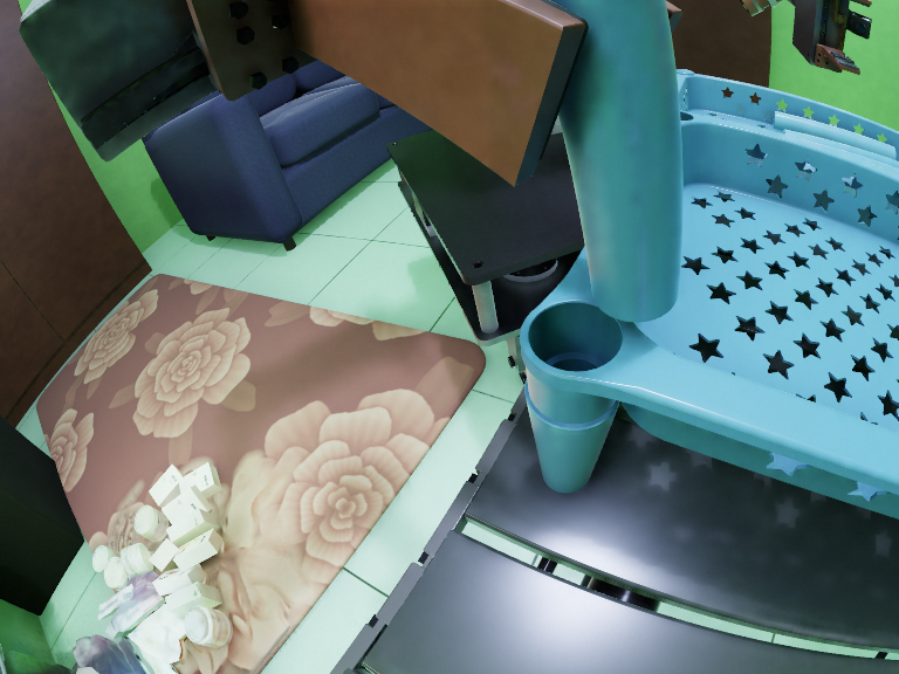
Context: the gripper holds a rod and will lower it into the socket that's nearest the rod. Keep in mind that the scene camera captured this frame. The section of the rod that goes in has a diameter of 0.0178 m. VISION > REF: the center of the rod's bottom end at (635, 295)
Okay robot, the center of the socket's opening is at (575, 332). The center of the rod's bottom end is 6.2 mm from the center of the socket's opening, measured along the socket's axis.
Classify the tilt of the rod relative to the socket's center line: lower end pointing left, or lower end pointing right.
right

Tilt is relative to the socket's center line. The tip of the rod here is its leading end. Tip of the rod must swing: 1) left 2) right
1
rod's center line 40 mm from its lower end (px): (615, 91)
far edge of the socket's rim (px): (580, 300)
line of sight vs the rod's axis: 49°
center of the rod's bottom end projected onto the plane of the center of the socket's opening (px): (632, 317)
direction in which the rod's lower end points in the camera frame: [0.31, 0.69, 0.65]
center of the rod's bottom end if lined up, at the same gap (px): (576, 310)

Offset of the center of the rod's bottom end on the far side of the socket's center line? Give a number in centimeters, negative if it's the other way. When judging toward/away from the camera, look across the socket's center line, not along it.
0.62

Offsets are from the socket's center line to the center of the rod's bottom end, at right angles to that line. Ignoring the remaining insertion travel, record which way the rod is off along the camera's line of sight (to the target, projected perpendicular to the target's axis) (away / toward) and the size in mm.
Away, 6.2 mm
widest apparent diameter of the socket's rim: 94 px
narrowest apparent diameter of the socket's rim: 70 px
